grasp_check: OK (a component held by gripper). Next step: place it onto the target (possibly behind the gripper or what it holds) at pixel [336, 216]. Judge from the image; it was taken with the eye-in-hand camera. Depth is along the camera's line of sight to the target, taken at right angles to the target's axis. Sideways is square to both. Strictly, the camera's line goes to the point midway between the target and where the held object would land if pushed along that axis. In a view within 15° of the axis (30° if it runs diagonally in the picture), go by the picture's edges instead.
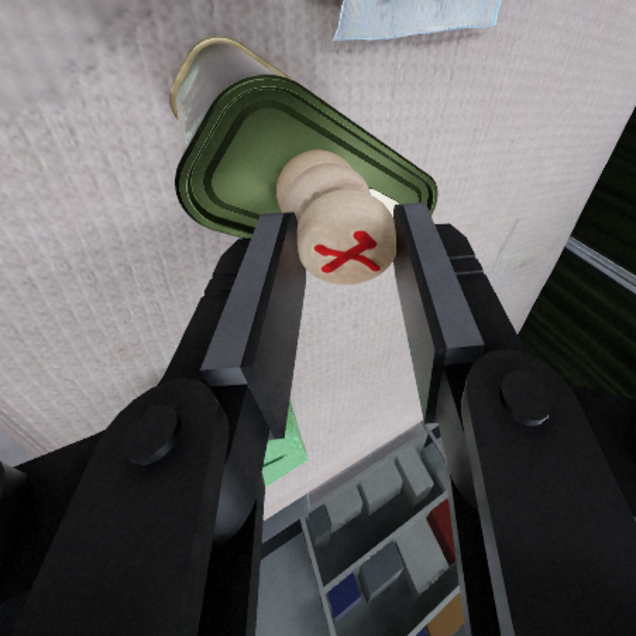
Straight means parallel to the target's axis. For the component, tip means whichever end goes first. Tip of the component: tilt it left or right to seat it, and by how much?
Left by 21°

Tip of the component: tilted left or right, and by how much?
Right by 21°

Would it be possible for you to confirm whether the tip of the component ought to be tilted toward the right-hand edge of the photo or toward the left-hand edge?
It ought to be tilted toward the left-hand edge.

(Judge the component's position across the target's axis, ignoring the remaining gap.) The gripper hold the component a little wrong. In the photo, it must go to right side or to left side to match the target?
Left side

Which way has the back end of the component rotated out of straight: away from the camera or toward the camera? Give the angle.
Toward the camera, 12°

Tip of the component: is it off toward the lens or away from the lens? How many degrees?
Away from the lens, 12°

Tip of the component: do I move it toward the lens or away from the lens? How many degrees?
Toward the lens, 12°
